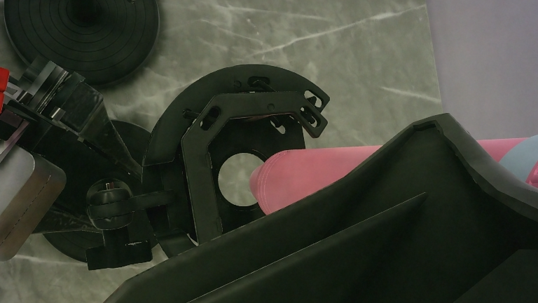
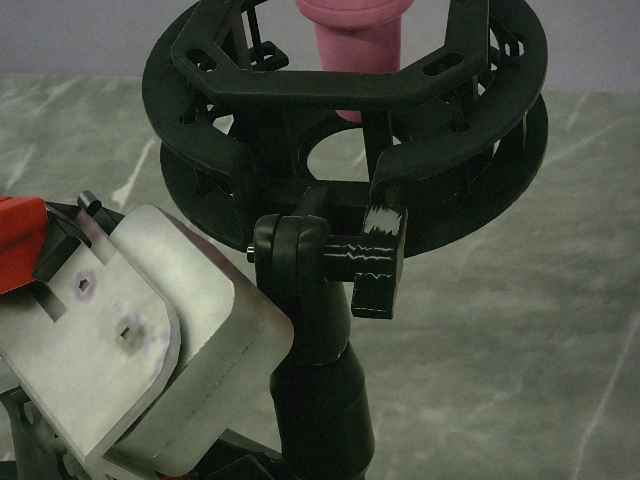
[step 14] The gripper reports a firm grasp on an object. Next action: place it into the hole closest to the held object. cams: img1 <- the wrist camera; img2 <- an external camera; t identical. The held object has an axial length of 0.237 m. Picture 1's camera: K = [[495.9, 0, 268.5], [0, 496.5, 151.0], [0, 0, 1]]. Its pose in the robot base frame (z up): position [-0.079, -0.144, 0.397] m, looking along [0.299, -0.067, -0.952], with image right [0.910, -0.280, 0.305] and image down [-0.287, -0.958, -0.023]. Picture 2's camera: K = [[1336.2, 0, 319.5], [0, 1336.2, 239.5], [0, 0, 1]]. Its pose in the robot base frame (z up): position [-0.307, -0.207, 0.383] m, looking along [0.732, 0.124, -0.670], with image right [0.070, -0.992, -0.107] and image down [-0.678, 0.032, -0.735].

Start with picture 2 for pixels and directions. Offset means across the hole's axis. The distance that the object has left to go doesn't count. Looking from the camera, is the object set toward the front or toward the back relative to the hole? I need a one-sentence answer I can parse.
It is set toward the back.
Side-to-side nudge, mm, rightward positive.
-4 mm
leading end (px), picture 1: (264, 182)
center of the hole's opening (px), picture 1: (245, 179)
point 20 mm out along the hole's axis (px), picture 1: (256, 180)
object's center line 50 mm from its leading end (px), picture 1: (303, 189)
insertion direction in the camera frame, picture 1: [-0.31, 0.02, 0.95]
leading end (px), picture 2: (364, 107)
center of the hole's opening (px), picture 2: (353, 146)
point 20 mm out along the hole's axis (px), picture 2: (346, 88)
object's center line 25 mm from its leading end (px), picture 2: (358, 30)
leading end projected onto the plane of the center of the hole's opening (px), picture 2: (366, 131)
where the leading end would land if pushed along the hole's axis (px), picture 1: (259, 182)
